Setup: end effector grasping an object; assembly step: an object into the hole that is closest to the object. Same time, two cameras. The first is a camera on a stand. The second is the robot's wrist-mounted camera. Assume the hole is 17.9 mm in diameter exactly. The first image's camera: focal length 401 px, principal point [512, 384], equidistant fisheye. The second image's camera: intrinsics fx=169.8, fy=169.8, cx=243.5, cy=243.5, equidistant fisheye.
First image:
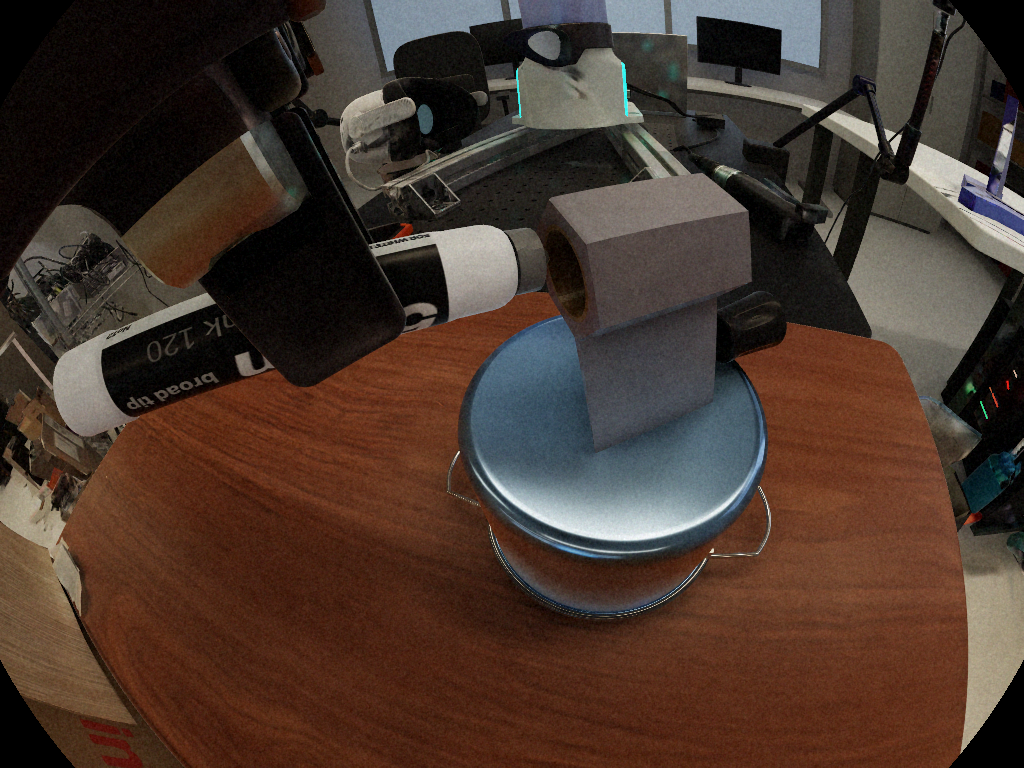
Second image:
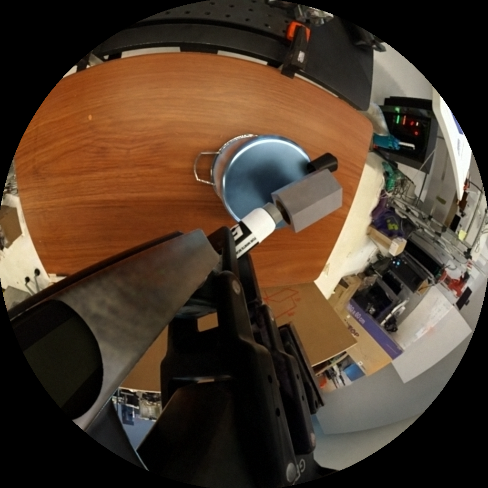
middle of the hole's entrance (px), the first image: [564, 273]
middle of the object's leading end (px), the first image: [548, 256]
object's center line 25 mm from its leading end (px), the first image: [427, 279]
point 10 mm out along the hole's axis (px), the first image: [516, 287]
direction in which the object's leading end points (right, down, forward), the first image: [0.91, -0.27, 0.31]
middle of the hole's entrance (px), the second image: [283, 212]
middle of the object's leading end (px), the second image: [280, 207]
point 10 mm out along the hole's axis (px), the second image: [269, 220]
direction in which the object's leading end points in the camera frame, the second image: [0.77, -0.63, 0.02]
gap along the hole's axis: 1.0 mm
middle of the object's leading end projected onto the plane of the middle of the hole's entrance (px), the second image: [281, 206]
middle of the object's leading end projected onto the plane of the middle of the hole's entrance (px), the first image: [552, 255]

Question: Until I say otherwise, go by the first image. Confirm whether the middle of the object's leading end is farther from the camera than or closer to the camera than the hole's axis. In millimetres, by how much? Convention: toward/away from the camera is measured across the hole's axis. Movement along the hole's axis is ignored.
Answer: 3.7 mm farther

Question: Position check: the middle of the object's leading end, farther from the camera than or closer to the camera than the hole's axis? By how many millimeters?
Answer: 3.7 mm farther

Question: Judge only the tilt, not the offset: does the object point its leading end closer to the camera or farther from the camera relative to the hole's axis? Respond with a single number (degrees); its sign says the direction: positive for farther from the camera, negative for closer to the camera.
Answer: 9.9

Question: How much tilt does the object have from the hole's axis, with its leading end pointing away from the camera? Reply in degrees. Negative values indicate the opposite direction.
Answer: 9.9

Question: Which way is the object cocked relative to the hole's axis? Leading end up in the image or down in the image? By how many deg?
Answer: 5.1 degrees down

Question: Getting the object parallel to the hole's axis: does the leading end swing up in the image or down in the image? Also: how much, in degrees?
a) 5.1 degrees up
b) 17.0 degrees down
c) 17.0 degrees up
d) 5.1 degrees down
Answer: a

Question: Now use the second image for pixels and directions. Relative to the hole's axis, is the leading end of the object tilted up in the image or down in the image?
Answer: up
